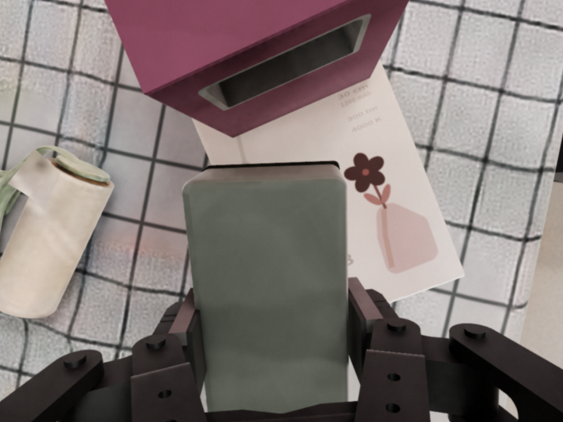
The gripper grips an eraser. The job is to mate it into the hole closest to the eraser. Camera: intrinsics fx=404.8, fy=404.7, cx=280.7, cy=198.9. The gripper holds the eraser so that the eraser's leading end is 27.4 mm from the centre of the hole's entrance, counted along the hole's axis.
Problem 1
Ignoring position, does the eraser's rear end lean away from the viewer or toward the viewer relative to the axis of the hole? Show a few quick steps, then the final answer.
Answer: If it were straight, the eraser would be seen about 86° from end-on
It's seen about 100° from end-on
Its rear end leans 100 - 86 = 14° away from the viewer, so its leading end points toward the viewer
Answer: Away

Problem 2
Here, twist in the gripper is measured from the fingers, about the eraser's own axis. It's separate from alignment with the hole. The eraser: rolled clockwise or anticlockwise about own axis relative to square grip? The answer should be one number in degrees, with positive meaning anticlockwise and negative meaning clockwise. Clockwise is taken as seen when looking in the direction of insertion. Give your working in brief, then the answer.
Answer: Across its leading end, its midline runs from (195, 171) to (340, 166)
Square in the fingers, that would run from (193, 173) to (339, 164)
So it's rolled about 7° anticlockwise
Answer: +7

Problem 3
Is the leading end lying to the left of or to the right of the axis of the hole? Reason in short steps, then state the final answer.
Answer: Leading end at (266, 168), hole at (286, 68)
Gap along the axis ≈ 27.4 mm
Pushed straight in, it lands at (233, 89)
Its miss has a component of 56.6 px to the left
Scale that way ≈ 3.13 px/mm
Offset = 56.6 / 3.13 = 18.1 mm
Answer: Left

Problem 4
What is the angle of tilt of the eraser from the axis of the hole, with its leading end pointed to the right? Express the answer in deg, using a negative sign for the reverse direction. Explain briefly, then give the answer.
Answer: Leading end at (266, 168)
50 mm back along its center line: (275, 309)
If it were straight, that would be at (326, 313)
The difference has a component of 50.3 px to the left
At about 2.97 px/mm, that's 50.3 / 2.97 = 16.9 mm
Its rear end leans asin(16.9 / 50) = 20° that way, so its leading end points to the right
Answer: +20
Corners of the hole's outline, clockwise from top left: (203, 89), (364, 16), (354, 51), (227, 108)
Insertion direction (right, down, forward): [-0.38, -0.92, -0.01]
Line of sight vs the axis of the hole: 74 degrees
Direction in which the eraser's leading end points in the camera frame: [-0.05, -0.97, -0.26]
